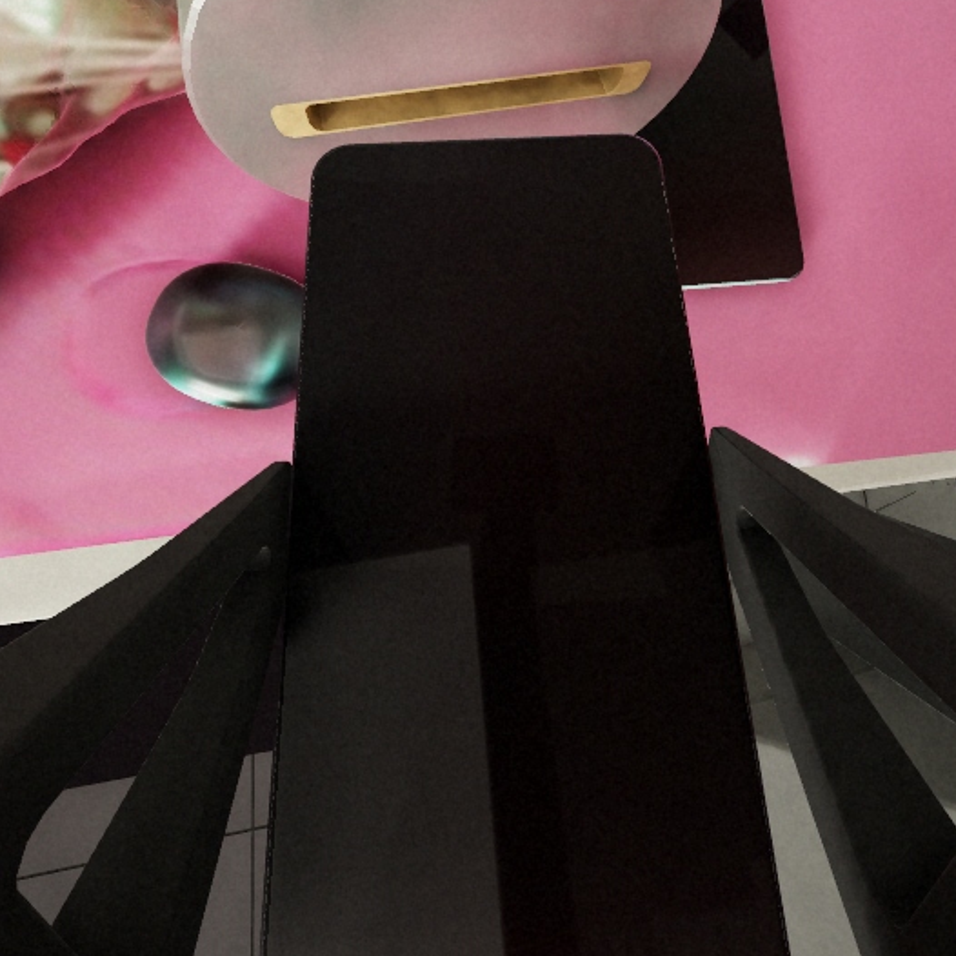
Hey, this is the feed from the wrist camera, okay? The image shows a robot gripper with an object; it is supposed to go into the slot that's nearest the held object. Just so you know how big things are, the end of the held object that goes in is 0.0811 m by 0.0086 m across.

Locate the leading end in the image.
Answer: (488, 144)

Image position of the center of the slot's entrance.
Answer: (473, 98)

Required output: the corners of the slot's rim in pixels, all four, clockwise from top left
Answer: (302, 105), (626, 65), (614, 92), (312, 132)

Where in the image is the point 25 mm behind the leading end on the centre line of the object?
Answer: (493, 241)

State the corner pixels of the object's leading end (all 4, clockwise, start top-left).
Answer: (330, 140), (642, 129), (634, 147), (340, 158)

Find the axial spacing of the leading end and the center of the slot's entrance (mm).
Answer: 18.6

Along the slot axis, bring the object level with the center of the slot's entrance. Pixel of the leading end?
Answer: (471, 81)

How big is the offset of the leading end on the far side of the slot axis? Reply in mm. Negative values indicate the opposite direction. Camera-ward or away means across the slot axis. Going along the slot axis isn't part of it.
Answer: -7.1

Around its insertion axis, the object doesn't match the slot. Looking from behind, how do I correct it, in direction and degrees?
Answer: Clockwise by 7°

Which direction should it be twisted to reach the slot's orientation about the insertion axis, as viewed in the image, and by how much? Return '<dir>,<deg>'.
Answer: clockwise,7

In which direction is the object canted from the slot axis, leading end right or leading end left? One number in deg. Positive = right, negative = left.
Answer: 11

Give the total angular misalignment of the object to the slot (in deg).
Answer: 11
